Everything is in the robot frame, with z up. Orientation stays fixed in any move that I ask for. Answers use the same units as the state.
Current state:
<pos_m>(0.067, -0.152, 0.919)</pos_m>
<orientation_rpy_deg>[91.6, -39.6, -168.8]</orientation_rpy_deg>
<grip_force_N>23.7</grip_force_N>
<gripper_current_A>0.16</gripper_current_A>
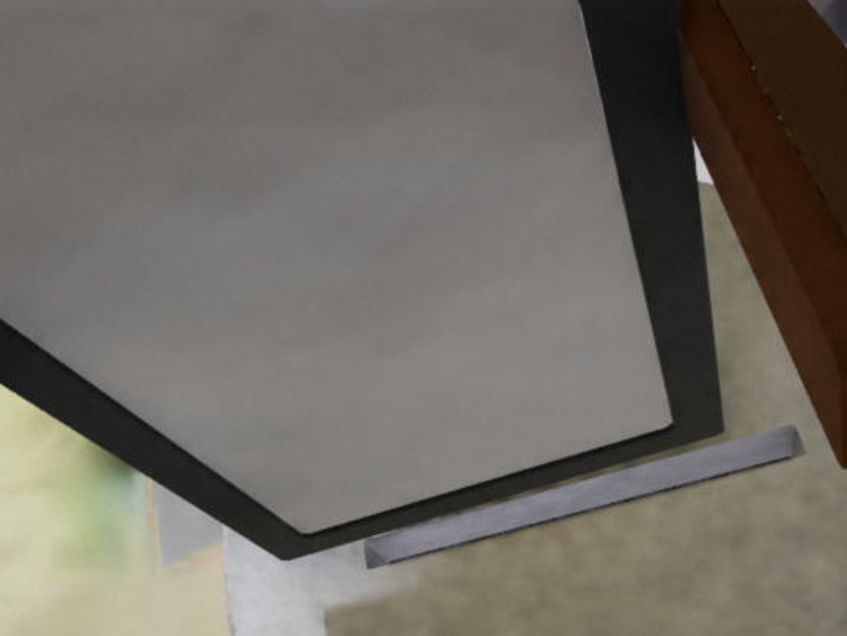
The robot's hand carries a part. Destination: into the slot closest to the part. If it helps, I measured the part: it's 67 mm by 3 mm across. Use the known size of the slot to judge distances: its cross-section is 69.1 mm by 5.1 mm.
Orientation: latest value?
[91.6, -39.6, -168.8]
